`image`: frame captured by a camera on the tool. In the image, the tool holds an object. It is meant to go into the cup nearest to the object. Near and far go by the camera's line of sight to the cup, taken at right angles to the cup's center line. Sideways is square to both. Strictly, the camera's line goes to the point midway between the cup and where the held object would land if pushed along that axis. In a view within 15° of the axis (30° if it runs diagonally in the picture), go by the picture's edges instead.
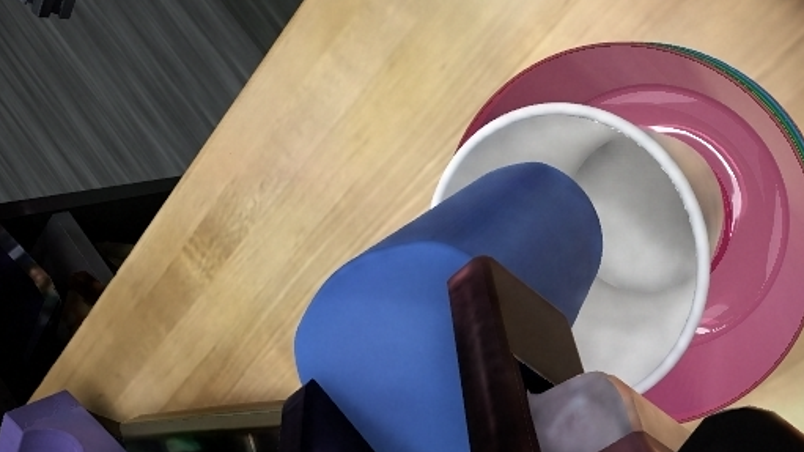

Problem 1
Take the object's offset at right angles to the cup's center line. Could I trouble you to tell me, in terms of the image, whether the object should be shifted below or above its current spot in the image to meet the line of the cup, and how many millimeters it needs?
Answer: Below, 9 mm
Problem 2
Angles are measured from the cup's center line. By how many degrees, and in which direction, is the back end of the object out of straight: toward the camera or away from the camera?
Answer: 9.0°, toward the camera
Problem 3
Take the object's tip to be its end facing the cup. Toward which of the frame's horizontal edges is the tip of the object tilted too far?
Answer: Toward the top edge
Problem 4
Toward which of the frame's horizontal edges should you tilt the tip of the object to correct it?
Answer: Toward the bottom edge
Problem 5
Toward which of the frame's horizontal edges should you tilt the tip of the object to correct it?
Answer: Toward the bottom edge
